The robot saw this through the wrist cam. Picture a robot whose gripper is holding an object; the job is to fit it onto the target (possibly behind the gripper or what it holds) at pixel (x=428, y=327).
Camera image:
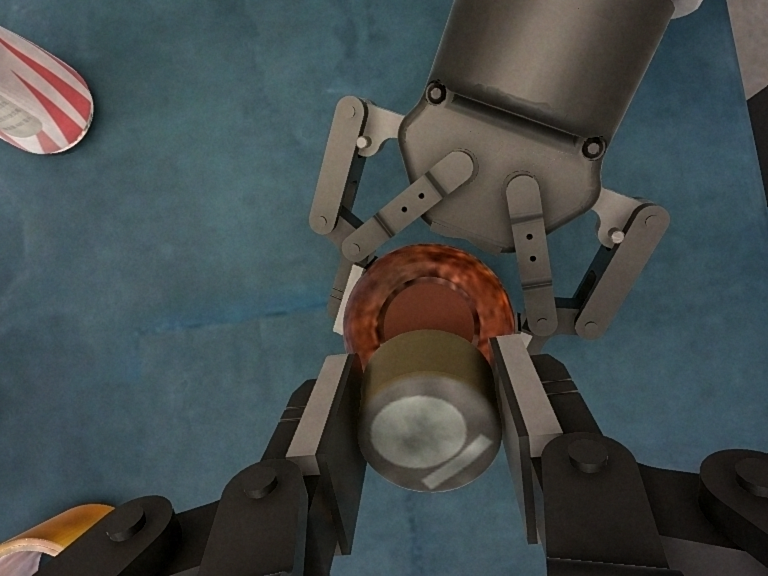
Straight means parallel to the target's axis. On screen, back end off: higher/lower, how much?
Lower, 26.8°
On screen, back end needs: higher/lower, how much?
Higher, 26.8°
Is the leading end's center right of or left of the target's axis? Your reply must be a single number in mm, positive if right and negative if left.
-0.5
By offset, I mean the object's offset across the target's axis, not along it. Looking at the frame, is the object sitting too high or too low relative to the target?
Too low
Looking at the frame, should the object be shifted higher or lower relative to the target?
Higher
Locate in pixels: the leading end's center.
(427, 388)
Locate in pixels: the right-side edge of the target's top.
(474, 327)
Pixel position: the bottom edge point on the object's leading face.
(427, 441)
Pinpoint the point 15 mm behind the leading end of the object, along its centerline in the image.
(428, 429)
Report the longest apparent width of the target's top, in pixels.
91 px
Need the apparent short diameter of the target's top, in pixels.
89 px
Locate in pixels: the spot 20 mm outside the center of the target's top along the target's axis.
(429, 326)
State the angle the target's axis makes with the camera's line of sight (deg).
0.8 deg
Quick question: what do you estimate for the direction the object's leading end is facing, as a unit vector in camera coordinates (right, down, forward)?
[0.07, -0.37, 0.93]
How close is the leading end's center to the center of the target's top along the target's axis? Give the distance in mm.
Can't tell exactly from nearly end-on: roughly 9 to 23 mm. A look from the side would help.
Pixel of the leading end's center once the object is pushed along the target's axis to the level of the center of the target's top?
(427, 379)
